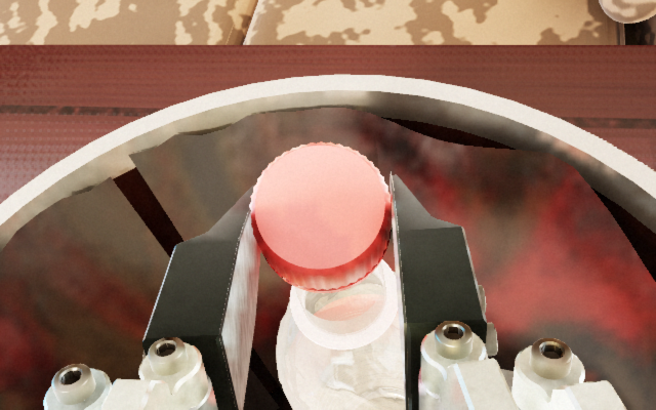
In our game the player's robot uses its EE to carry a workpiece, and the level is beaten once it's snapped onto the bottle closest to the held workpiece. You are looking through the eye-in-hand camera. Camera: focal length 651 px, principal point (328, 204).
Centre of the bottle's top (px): (343, 295)
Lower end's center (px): (324, 228)
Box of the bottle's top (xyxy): [289, 246, 399, 348]
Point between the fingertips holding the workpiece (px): (323, 188)
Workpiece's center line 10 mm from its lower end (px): (321, 216)
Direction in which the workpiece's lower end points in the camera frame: [0.06, 0.32, 0.95]
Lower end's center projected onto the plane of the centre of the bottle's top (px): (347, 306)
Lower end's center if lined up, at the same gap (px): (320, 215)
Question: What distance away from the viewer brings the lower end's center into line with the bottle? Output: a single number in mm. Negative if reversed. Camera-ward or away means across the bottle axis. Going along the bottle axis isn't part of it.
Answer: 3.8
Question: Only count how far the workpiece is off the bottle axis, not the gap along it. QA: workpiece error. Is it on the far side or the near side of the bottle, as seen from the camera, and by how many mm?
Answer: Near side, 3.8 mm
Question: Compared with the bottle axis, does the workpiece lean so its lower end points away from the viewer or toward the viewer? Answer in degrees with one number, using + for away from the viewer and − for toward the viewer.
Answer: 14.8
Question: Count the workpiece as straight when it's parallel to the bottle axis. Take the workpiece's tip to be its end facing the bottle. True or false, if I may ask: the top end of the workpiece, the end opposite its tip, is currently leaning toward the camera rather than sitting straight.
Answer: True
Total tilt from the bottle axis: 14.9 degrees
